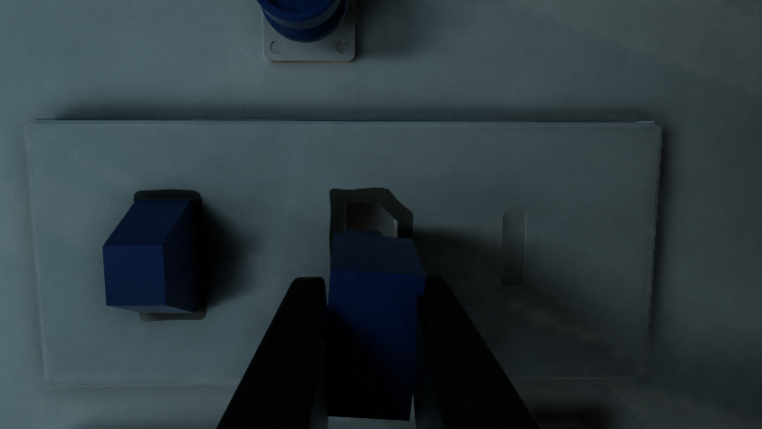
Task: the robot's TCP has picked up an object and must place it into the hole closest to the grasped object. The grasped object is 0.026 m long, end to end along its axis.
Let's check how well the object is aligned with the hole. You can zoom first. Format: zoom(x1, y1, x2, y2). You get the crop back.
zoom(280, 110, 540, 370)
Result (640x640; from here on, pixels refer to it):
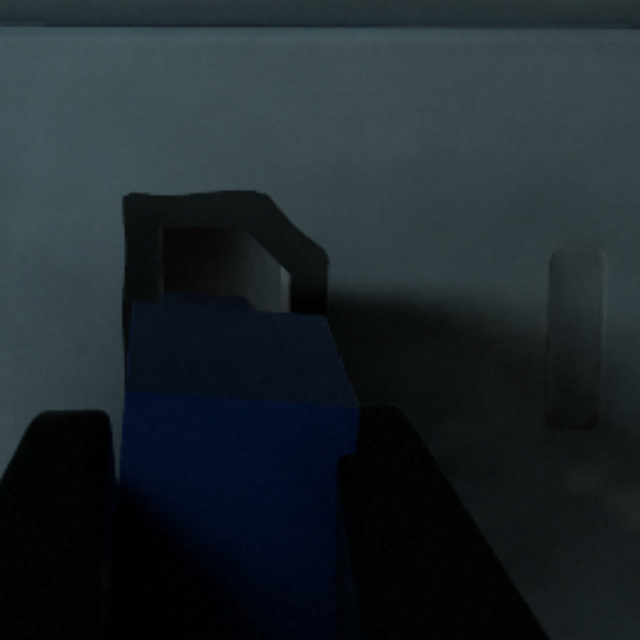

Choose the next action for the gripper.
Tilt the object's rear end 8° toward the top of the picture, pivoting on its leading end. Move the object 1.3 mm right and 3.0 mm toward the top of the picture. Then slide it straight in.

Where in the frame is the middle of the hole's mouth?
[224, 346]

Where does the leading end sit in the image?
[209, 405]

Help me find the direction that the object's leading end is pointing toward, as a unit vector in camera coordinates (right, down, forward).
[-0.05, -0.26, 0.97]

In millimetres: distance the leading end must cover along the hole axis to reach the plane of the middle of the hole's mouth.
Hard to tell from nearly end-on: about 2 to 14 mm. A side view would help.

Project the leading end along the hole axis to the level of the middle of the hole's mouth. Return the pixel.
[208, 385]

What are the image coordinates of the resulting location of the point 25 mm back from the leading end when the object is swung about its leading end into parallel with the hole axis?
[215, 516]

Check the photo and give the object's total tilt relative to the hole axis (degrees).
8°
